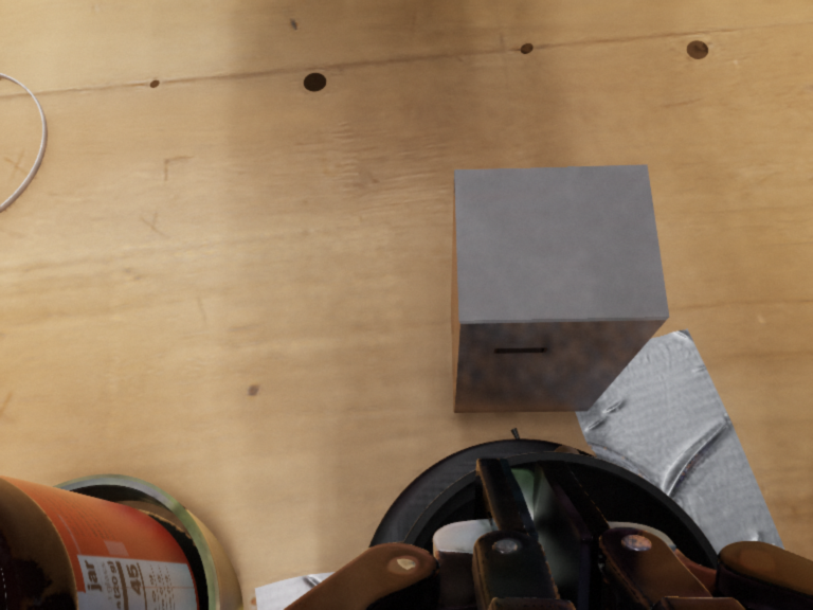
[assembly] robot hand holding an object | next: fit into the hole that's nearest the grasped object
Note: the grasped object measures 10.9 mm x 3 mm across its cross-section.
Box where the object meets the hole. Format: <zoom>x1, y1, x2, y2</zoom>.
<zoom>390, 280, 610, 500</zoom>
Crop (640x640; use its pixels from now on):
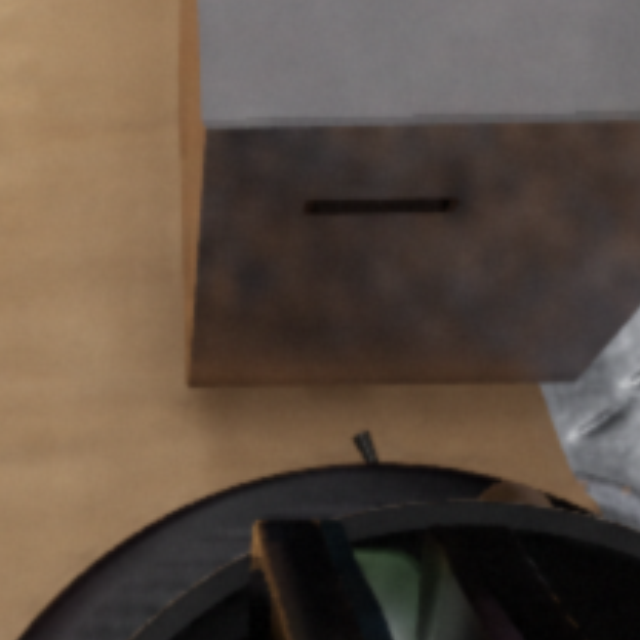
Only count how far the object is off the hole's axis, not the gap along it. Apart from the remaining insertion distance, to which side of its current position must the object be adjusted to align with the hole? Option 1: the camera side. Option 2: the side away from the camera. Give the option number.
1
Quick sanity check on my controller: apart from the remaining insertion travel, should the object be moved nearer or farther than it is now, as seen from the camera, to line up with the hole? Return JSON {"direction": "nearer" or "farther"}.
{"direction": "nearer"}
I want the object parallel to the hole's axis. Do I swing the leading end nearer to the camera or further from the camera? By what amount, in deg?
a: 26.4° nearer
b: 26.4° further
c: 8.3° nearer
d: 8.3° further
d
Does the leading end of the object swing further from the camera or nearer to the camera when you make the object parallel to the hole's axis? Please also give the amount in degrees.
Further, 8.3°
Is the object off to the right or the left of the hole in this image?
The left
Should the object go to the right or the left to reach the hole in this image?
The right
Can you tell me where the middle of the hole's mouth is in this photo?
(380, 206)
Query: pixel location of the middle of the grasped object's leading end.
(365, 547)
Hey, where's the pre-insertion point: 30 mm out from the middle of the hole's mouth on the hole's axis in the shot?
(403, 563)
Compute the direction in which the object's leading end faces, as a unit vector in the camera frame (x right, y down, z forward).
[0.00, -0.98, 0.22]
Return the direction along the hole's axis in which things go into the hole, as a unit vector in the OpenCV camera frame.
[0.00, -0.93, 0.36]
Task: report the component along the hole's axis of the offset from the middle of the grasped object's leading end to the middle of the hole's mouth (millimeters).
27.9 mm
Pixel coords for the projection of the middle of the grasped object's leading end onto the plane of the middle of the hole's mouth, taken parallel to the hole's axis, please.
(347, 224)
